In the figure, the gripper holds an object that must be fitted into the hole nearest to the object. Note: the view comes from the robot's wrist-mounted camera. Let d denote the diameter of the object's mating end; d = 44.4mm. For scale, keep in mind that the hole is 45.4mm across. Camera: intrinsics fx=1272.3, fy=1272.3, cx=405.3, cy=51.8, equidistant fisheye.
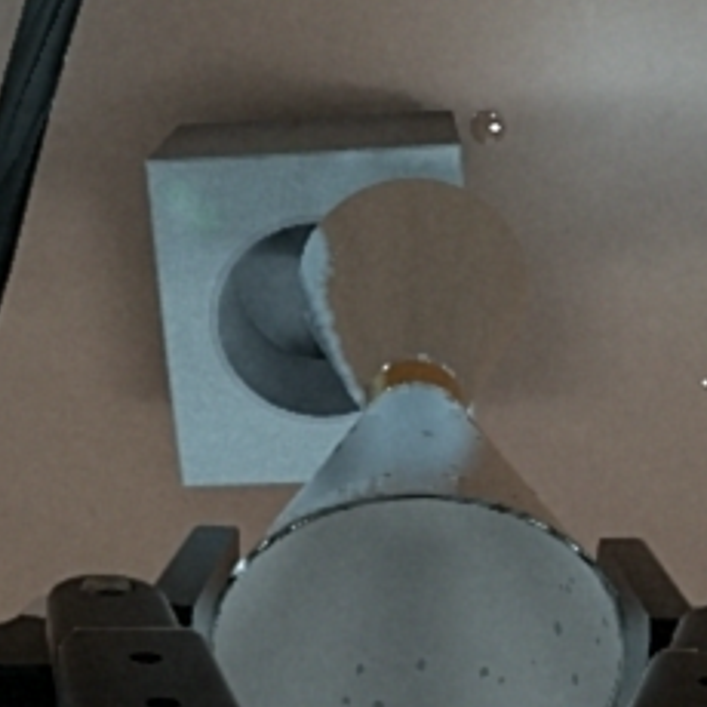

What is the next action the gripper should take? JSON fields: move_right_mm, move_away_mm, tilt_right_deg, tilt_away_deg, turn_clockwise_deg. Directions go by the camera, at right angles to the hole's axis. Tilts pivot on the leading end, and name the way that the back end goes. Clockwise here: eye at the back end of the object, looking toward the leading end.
{"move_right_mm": -18.5, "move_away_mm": 18.8, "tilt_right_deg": 0, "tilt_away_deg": -4, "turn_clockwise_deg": 0}
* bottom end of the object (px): (413,286)
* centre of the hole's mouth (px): (320,322)
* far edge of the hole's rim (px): (314,416)
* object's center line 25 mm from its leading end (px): (414,339)
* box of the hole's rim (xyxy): [217, 222, 424, 417]
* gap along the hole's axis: 28.1 mm
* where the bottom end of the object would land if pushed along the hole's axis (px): (411,246)
